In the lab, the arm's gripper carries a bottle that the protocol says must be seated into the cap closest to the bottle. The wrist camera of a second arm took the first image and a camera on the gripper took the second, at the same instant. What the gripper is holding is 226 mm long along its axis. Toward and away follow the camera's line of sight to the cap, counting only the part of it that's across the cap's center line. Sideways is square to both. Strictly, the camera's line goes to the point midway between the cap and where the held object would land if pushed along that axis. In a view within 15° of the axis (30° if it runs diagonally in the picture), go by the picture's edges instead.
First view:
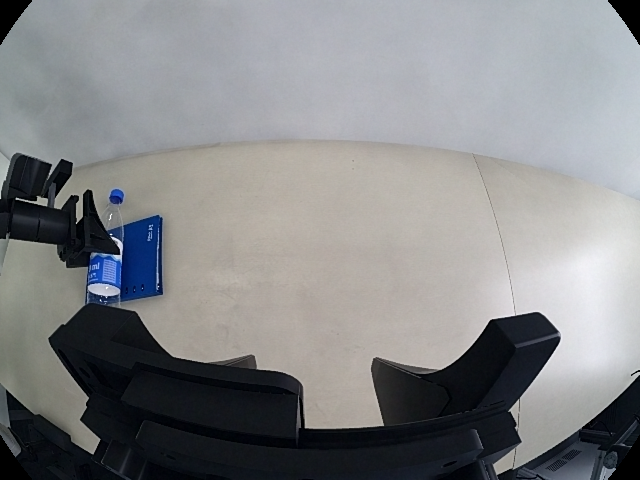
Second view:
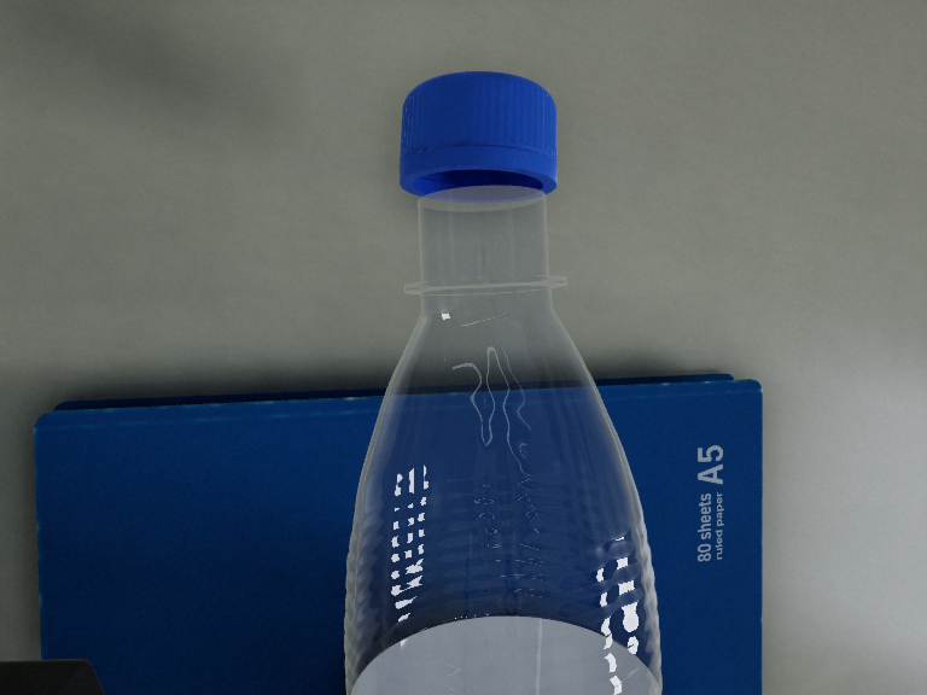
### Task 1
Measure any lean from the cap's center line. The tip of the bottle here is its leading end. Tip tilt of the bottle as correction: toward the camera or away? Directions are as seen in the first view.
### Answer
As correction, the tip should be tilted 3° toward the camera.
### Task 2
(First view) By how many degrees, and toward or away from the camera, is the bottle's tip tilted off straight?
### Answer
3 degrees, away from the camera.
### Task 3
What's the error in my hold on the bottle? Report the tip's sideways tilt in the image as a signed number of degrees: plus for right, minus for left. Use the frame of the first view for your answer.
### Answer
-2°
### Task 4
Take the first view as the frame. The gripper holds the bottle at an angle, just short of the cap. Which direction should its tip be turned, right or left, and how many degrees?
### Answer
Right, 2 degrees
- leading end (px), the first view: (114, 200)
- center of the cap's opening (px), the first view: (115, 199)
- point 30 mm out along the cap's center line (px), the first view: (112, 212)
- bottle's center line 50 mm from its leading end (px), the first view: (110, 221)
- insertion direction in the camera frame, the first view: [-0.20, -0.88, 0.42]
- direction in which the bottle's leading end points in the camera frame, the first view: [-0.26, -0.87, 0.42]
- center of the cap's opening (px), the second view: (478, 186)
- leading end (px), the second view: (481, 199)
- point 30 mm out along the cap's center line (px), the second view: (475, 335)
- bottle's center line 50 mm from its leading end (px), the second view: (493, 451)
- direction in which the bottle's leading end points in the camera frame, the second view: [-0.05, -1.00, -0.03]
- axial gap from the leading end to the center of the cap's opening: 3 mm
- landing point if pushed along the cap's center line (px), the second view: (481, 183)
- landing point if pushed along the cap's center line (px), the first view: (115, 199)
